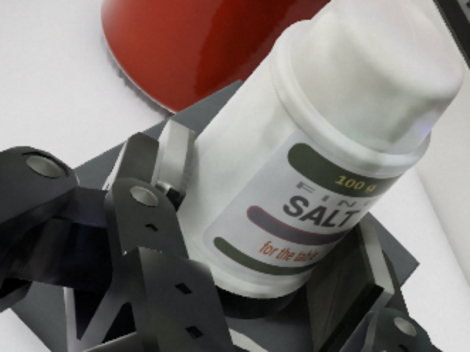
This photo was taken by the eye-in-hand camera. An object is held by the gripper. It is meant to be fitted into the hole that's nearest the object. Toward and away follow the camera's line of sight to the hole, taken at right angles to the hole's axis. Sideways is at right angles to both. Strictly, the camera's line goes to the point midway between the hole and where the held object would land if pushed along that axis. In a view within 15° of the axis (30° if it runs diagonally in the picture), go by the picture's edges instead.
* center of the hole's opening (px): [226, 240]
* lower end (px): [240, 221]
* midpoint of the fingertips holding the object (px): [259, 196]
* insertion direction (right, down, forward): [-0.51, 0.53, 0.68]
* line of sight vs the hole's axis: 44°
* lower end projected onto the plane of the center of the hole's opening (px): [225, 238]
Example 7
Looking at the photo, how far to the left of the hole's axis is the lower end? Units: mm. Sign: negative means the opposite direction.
0.6
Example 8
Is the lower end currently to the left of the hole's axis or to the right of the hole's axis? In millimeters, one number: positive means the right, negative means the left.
-0.6
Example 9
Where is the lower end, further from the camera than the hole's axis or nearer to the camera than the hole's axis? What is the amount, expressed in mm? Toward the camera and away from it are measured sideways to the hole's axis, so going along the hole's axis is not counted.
0.0 mm
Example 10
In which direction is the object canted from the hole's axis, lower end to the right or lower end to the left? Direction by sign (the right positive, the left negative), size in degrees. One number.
0
